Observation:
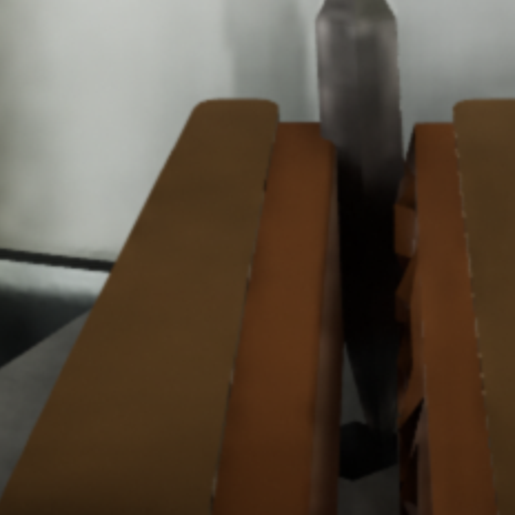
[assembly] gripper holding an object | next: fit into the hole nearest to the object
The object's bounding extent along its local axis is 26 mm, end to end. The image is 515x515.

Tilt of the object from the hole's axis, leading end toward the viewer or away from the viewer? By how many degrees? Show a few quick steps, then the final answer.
Leading end at [382, 439]
20 mm back along its center line: [361, 109]
If it were straight, that would be at [365, 109]
The difference has a component of 0.6 px away from the viewer
At about 7.45 px/mm, that's 0.6 / 7.45 = 0.1 mm
Its back end leans asin(0.1 / 20) = 0° that way
Final answer: 0 degrees

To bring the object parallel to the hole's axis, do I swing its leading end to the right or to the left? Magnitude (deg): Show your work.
Leading end at [382, 439]
20 mm back along its center line: [361, 109]
If it were straight, that would be at [365, 109]
The difference has a component of 3.8 px to the left
At about 20.28 px/mm, that's 3.8 / 20.28 = 0.2 mm
Its back end leans asin(0.2 / 20) = 1° that way, so its leading end points to the right
Final answer: left, 1 degree

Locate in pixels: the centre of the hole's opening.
[353, 450]

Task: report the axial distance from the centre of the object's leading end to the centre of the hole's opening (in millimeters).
0.6 mm

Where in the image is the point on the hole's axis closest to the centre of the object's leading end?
[353, 441]
